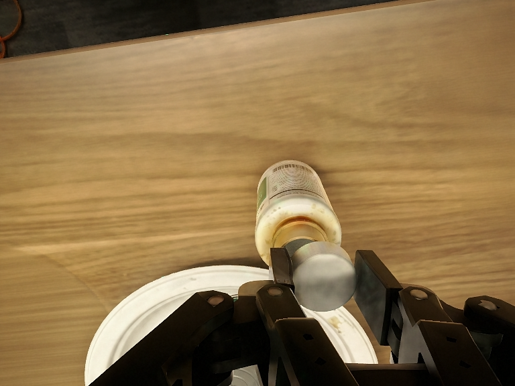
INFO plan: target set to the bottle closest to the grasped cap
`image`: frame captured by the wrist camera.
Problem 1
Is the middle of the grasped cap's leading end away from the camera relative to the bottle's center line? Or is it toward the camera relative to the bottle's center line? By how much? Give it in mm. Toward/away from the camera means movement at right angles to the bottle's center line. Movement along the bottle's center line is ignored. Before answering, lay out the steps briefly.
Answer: Leading end at (319, 270), bottle at (302, 259)
Gap along the axis ≈ 5.8 mm
Pushed straight on, it lands at (317, 263)
Its miss has a component of 6.8 px away from the camera
Scale that way ≈ 2.03 px/mm
Offset = 6.8 / 2.03 = 3.3 mm
Final answer: 3.3 mm away
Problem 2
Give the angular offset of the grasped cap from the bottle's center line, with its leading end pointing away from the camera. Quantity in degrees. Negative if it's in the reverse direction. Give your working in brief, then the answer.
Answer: Leading end at (319, 270)
10 mm back along its center line: (323, 282)
If it were straight, that would be at (322, 283)
The difference has a component of 0.3 px toward the camera
At about 2.17 px/mm, that's 0.3 / 2.17 = 0.1 mm
Its tail end leans asin(0.1 / 10) = 1° that way, so its leading end points away from the camera
Final answer: 1
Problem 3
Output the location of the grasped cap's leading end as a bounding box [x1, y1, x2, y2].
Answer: [286, 240, 351, 298]
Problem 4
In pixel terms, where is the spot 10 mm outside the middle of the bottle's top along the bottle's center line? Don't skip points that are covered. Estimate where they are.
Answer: (304, 271)
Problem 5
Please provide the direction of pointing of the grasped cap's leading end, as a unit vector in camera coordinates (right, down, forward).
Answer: [-0.04, -0.30, 0.95]
